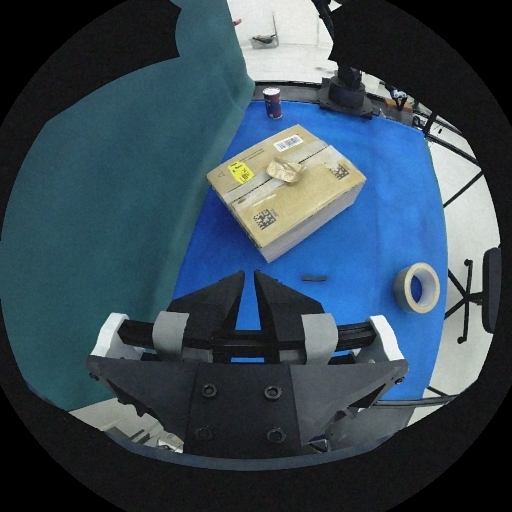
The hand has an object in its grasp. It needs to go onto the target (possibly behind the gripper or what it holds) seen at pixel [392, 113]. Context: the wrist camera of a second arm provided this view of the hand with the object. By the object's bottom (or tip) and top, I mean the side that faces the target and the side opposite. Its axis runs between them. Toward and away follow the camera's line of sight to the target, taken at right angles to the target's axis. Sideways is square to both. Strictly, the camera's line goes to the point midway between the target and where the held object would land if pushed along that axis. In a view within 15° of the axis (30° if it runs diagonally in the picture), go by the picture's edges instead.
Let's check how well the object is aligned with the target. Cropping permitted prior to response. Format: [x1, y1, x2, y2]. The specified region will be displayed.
[330, 50, 450, 170]
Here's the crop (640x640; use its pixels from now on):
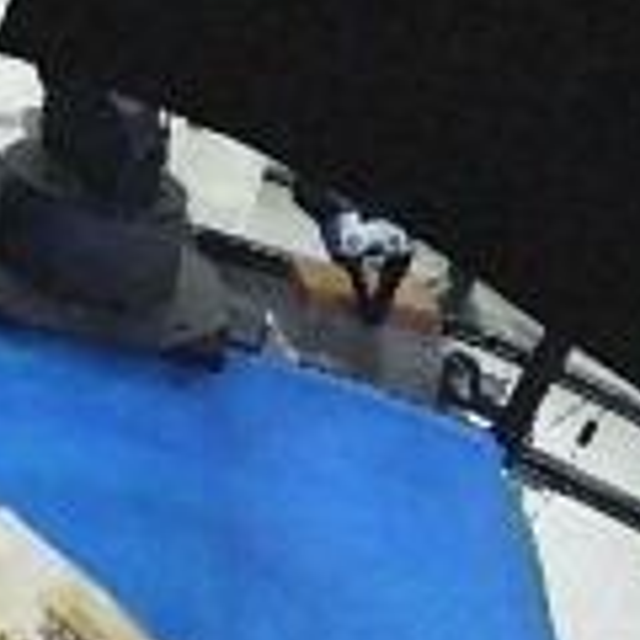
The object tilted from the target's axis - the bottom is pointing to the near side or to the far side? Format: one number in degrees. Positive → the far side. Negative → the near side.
-3
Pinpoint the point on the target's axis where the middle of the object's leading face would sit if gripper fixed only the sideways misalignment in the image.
(343,305)
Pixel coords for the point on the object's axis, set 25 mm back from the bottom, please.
(367,287)
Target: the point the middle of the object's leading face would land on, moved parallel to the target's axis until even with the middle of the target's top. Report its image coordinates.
(349,349)
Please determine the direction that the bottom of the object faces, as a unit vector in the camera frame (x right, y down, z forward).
[0.29, 0.39, 0.87]
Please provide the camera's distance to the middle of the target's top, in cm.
92.0 cm
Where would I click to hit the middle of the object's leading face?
(363,316)
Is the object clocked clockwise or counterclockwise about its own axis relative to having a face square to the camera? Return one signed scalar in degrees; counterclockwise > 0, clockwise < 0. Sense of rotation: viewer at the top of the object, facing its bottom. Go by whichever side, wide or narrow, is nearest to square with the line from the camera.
+17
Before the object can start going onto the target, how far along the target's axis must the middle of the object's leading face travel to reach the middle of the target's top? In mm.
Can't tell exactly at this size: probably 0 to 67 mm. A closer look would settle it.
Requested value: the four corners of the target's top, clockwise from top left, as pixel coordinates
(178,249), (432,331), (484,449), (204,354)
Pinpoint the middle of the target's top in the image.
(330,339)
